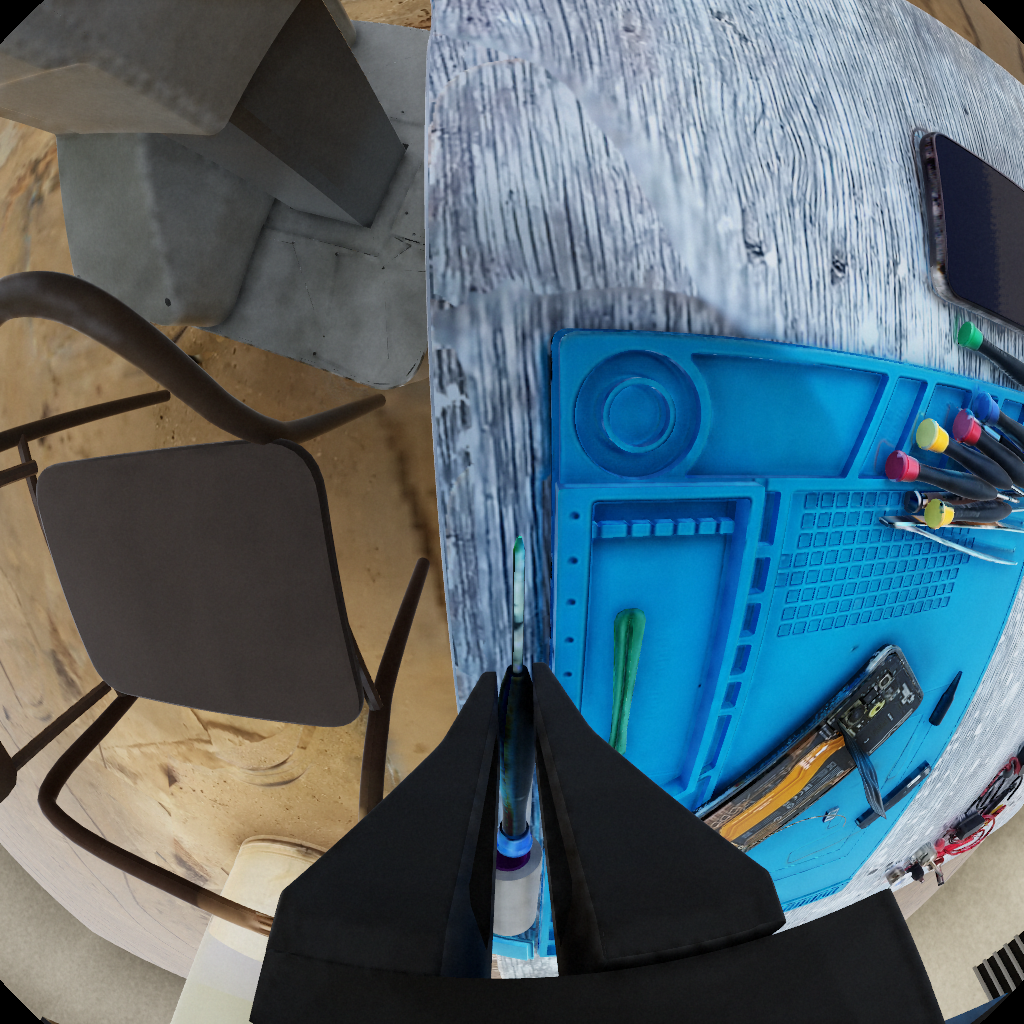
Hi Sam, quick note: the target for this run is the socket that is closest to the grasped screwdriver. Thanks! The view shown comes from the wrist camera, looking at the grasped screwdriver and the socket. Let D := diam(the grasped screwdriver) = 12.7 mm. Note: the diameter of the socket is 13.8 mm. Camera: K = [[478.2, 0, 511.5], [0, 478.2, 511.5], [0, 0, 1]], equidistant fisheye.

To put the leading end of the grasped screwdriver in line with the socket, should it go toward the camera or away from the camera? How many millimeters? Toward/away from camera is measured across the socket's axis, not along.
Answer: away, 0.2 mm
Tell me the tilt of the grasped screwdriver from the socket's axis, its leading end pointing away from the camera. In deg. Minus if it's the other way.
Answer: 5
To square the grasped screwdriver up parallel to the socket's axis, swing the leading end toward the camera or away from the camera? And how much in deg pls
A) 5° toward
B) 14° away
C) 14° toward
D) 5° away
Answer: A
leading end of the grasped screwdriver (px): (513, 843)
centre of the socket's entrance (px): (507, 853)
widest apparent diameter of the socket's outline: 39 px
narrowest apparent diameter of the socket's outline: 31 px
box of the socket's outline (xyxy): [488, 837, 527, 868]
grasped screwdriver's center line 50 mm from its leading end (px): (515, 762)
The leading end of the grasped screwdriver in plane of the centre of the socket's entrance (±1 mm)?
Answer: no
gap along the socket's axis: 7.6 mm
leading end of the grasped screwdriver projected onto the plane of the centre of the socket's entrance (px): (513, 853)
